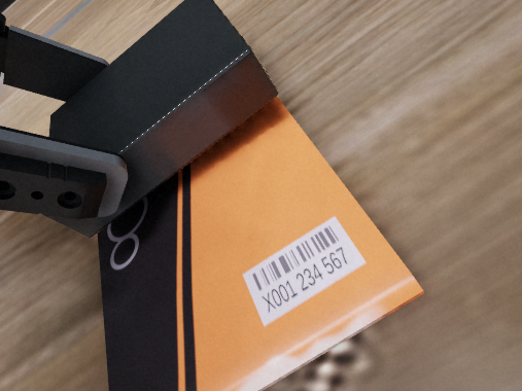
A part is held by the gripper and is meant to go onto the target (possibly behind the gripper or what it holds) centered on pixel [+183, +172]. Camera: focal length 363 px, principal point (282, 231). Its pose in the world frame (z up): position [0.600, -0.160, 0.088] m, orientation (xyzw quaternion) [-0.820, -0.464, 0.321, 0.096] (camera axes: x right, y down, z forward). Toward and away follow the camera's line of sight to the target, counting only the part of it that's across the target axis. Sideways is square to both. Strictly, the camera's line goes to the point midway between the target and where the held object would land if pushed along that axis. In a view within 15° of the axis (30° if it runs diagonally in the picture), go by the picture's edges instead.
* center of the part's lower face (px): (165, 122)
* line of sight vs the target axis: 56°
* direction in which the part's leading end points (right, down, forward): [0.46, 0.45, 0.77]
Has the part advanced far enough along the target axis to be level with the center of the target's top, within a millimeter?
no
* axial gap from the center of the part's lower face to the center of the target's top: 7 mm
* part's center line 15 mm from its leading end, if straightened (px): (138, 95)
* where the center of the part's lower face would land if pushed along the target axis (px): (176, 133)
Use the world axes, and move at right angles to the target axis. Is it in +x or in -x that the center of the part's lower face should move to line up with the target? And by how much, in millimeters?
+x, 25 mm
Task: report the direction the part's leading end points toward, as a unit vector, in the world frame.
[0.01, 0.02, -1.00]
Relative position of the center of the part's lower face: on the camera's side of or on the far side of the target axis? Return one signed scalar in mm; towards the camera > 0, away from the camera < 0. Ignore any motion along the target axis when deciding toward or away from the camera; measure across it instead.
-24
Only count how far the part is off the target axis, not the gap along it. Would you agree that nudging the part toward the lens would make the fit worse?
No
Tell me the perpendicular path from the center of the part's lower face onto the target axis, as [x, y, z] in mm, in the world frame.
[25.3, -2.5, 0.0]
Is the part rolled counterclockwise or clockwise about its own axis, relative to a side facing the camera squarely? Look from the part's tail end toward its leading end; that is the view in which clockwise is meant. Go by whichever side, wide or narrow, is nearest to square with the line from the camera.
clockwise
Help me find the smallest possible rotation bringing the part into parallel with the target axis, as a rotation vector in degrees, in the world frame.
[-1, 1, 0]
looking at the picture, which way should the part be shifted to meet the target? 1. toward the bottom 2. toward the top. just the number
1
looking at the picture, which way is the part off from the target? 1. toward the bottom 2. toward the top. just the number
2
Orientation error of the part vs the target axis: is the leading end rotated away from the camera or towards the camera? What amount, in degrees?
towards, 1°
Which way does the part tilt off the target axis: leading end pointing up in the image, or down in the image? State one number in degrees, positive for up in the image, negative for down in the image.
1
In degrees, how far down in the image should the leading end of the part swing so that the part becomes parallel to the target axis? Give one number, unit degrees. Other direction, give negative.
1
